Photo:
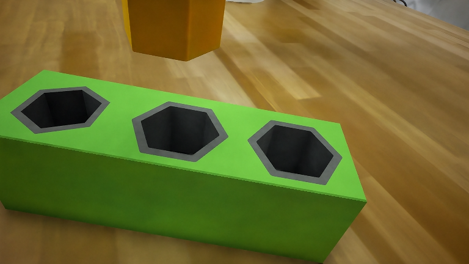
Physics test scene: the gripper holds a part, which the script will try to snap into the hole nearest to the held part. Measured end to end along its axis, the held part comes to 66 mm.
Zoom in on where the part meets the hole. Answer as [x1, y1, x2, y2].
[50, 0, 300, 250]
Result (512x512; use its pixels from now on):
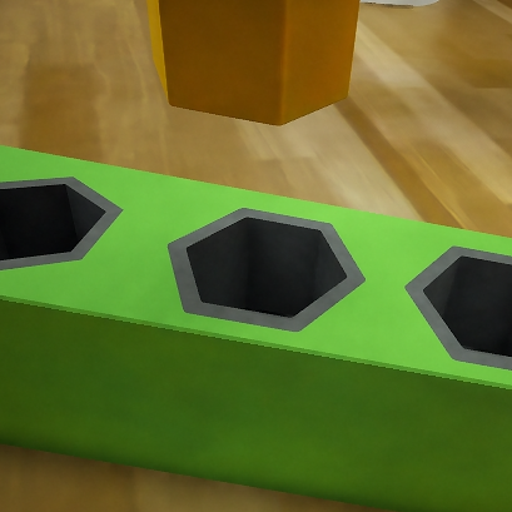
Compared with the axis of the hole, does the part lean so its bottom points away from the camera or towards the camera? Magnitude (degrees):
away, 2.5°
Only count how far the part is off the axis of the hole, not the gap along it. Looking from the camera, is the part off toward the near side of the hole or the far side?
Near side
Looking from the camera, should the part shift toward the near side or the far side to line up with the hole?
Far side
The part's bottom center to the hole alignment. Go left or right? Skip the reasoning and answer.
right
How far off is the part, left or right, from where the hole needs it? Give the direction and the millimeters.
3.3 mm left
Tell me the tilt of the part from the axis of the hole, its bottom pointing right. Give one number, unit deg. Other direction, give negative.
+0.3
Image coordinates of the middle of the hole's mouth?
[266, 262]
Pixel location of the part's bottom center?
[251, 80]
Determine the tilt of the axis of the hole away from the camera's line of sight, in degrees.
51.2°
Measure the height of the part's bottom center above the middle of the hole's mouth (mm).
35.5 mm
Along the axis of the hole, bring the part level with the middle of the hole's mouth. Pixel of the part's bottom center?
[248, 267]
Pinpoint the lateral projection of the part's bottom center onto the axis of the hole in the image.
[274, 78]
